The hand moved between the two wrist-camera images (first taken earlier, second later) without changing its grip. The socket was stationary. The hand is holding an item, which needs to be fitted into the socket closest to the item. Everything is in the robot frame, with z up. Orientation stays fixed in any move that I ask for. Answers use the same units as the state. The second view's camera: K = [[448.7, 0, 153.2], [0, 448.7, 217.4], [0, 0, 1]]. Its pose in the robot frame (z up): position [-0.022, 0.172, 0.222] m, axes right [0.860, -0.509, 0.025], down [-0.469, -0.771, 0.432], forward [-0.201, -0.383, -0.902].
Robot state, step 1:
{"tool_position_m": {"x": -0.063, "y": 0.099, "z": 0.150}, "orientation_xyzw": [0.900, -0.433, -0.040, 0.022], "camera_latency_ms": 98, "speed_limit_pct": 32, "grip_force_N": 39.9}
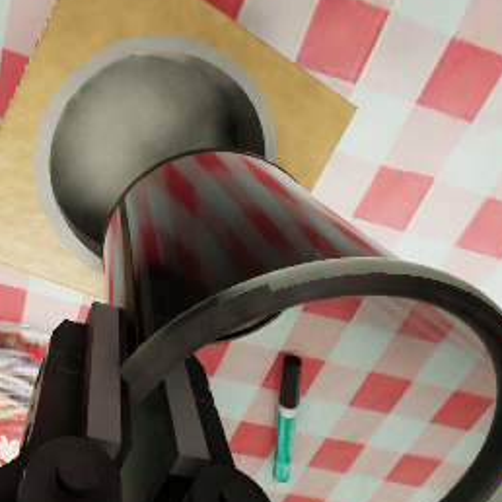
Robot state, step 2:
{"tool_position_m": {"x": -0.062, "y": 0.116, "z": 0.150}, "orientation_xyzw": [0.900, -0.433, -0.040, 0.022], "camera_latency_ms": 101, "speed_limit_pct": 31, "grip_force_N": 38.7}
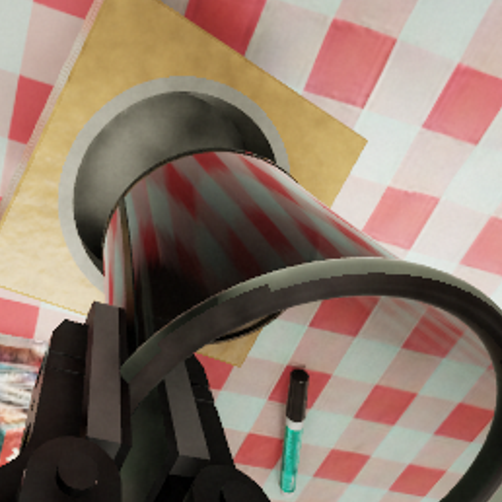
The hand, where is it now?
{"x": -0.062, "y": 0.116, "z": 0.150}
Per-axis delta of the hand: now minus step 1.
{"x": 0.001, "y": 0.017, "z": 0.000}
